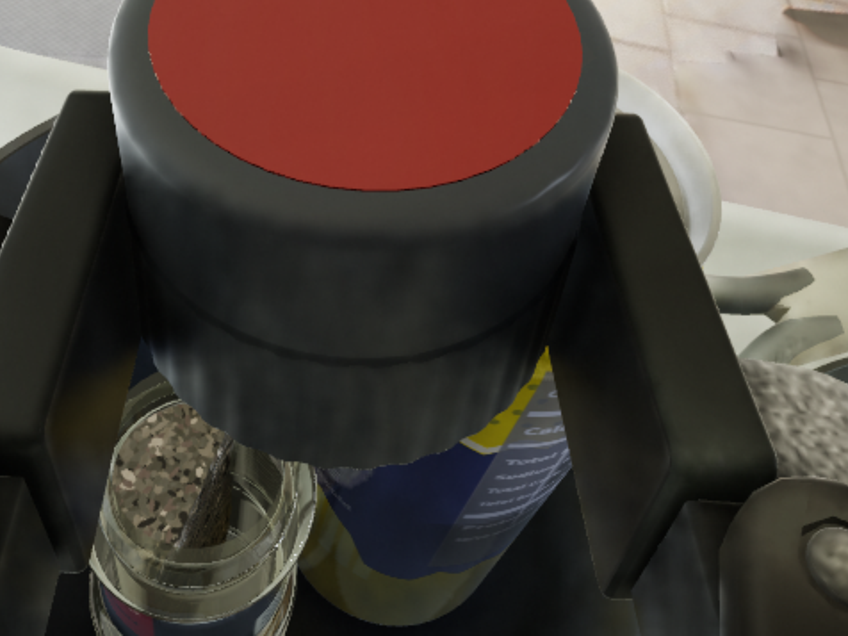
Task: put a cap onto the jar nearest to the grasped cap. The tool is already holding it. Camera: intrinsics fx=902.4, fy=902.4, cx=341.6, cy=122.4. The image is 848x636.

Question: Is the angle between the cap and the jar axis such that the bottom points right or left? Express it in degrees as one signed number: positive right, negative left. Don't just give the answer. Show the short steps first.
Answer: Bottom at (345, 265)
30 mm back along its center line: (363, 58)
If it were straight, that would be at (391, 62)
The difference has a component of 28.8 px left
At about 12.11 px/mm, that's 28.8 / 12.11 = 2.4 mm
Its rear end leans asin(2.4 / 30) = 5° that way, so its bottom points right
Final answer: +5
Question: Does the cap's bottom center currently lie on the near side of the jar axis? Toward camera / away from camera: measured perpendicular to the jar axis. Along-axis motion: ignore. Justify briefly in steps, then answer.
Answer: Bottom at (345, 265), jar at (199, 456)
Gap along the axis ≈ 64.0 mm
Pushed straight on, it lands at (293, 491)
Its miss has a component of 26.4 px to the near side
Scale that way ≈ 6.29 px/mm
Offset = 26.4 / 6.29 = 4.2 mm
Final answer: Yes
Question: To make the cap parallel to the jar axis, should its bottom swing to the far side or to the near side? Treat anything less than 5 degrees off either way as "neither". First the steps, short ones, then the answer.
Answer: If it were straight, the cap would be seen about 34° from end-on
It's seen about 34° from end-on
Its rear end leans 34 - 34 = 0°
Final answer: neither
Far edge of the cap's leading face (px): (353, 115)
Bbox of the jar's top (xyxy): [91, 361, 301, 566]
